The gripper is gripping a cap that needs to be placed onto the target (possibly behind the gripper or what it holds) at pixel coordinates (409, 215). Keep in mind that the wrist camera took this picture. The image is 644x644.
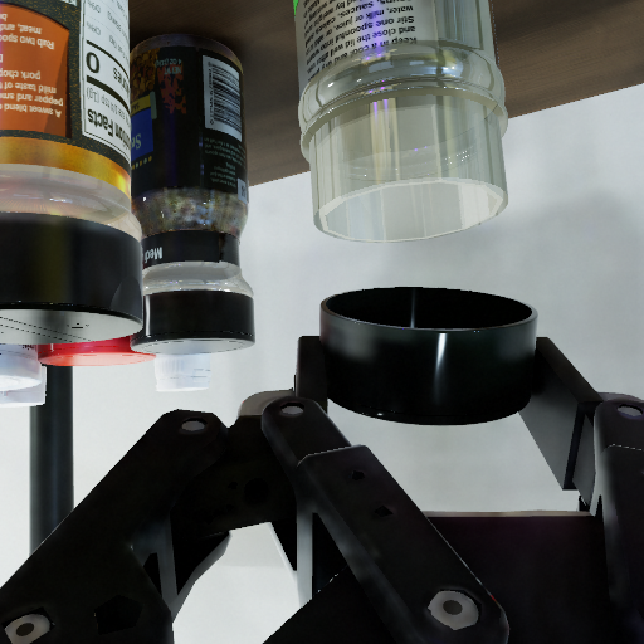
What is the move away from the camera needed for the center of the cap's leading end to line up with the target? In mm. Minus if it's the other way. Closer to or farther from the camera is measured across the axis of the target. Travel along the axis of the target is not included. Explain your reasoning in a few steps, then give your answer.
Leading end at (426, 304), target at (409, 215)
Gap along the axis ≈ 24.7 mm
Pushed straight on, it lands at (417, 211)
Its miss has a component of 2.5 px toward the camera
Scale that way ≈ 1.21 px/mm
Offset = 2.5 / 1.21 = 2.1 mm
So: +2.1
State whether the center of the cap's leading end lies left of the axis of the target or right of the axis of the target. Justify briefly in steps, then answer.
Leading end at (426, 304), target at (409, 215)
Gap along the axis ≈ 24.7 mm
Pushed straight on, it lands at (417, 211)
Its miss has a component of 8.7 px right
Scale that way ≈ 3.86 px/mm
Offset = 8.7 / 3.86 = 2.3 mm
So: Right
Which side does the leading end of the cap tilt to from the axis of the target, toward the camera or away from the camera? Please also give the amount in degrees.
Toward, 22°
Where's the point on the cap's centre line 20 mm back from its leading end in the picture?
(422, 379)
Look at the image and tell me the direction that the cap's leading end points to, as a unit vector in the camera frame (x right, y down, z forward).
[0.01, -0.97, -0.23]
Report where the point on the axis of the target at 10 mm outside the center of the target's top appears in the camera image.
(412, 252)
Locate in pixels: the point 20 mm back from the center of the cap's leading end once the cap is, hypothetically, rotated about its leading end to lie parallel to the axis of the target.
(433, 383)
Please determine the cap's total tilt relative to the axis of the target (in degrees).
23°
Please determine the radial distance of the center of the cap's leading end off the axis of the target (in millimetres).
3.0 mm
